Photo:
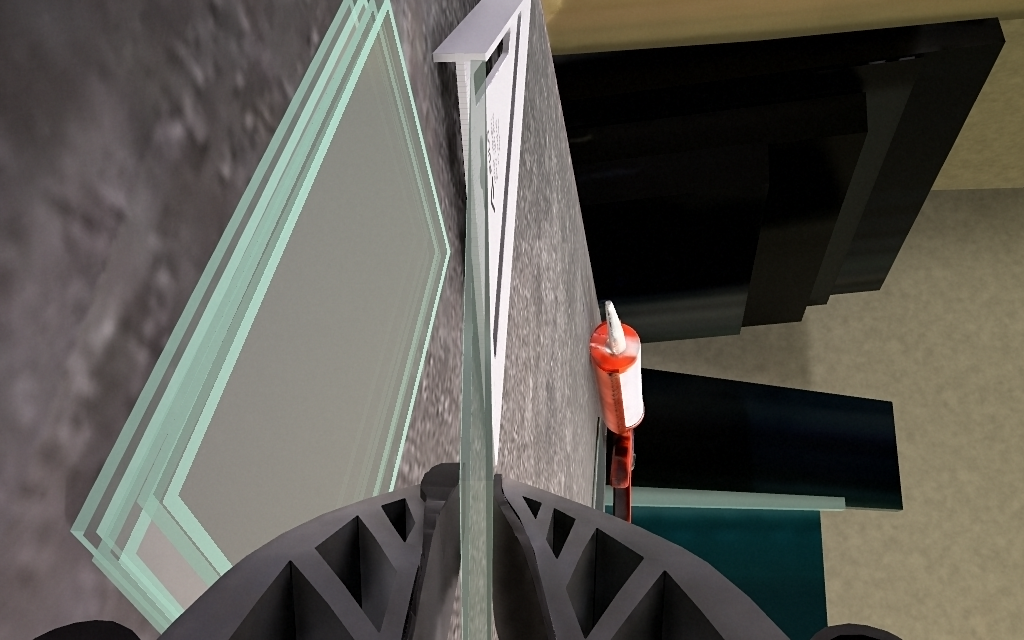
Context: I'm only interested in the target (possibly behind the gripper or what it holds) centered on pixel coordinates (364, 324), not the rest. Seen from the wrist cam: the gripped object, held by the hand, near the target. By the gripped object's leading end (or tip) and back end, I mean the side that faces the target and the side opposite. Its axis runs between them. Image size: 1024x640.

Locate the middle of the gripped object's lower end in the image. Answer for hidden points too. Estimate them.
(468, 372)

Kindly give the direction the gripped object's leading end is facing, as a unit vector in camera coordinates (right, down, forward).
[-1.00, 0.00, -0.04]

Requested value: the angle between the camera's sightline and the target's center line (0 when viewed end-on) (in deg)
70°

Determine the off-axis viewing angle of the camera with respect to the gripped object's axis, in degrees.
89°

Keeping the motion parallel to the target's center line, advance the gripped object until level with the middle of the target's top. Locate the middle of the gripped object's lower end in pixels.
(354, 372)

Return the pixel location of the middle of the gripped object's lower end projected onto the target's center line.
(475, 324)

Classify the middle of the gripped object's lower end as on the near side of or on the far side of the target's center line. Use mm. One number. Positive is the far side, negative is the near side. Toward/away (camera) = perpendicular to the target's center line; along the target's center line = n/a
-6.4

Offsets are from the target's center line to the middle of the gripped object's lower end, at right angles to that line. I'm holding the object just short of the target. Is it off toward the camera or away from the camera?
It's off toward the camera.

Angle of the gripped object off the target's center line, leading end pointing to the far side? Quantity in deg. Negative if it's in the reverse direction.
-12

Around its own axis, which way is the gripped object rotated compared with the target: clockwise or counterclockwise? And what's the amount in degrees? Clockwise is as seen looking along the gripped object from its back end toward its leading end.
clockwise, 13°

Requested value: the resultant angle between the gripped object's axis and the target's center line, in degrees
12°
